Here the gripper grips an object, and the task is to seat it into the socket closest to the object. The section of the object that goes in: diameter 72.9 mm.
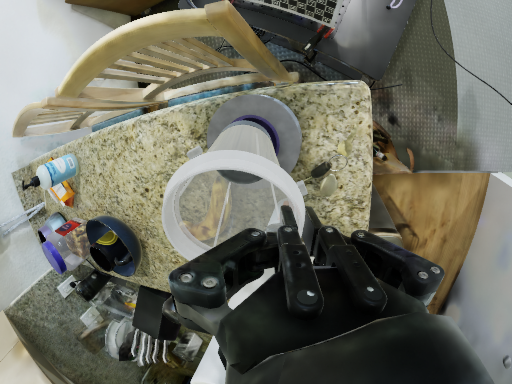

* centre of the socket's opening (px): (250, 143)
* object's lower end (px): (244, 146)
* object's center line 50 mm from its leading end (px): (241, 163)
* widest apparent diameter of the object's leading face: 55 px
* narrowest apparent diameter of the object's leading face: 51 px
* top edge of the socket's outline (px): (250, 117)
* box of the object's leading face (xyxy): [217, 120, 272, 171]
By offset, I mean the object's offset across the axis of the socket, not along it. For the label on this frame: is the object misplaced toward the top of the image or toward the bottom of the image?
Top
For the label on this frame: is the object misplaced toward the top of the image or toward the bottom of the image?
Top
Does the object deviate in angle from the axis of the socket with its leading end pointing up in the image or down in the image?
up
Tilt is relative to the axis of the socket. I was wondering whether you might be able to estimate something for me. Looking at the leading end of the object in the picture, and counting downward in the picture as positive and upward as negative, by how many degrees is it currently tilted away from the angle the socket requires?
-8°
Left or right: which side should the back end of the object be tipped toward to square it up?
Left
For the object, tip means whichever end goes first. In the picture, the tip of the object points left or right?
left
